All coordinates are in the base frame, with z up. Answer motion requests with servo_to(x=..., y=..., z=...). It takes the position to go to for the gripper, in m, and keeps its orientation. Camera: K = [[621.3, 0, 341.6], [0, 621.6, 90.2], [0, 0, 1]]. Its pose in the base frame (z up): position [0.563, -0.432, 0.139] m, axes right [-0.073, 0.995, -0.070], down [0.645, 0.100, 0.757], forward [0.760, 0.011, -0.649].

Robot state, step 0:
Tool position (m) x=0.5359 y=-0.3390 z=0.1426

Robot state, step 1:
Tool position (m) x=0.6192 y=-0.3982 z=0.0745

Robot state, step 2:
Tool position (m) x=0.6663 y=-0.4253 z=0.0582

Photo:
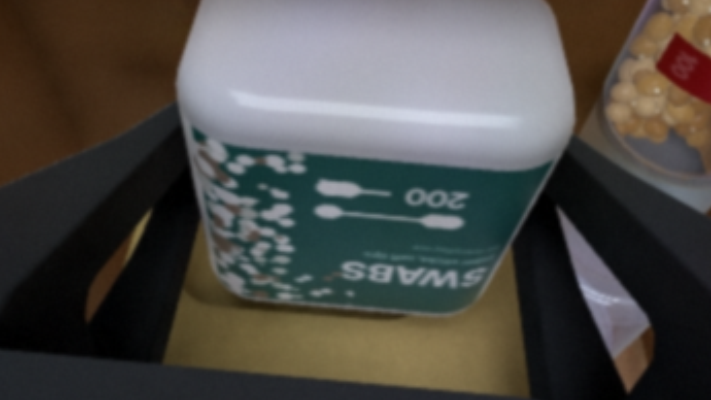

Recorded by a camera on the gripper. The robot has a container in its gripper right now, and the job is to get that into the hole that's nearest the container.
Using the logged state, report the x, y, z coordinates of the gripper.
x=0.6663 y=-0.4253 z=0.0582
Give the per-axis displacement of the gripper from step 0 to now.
x=0.1304 y=-0.0863 z=-0.0844
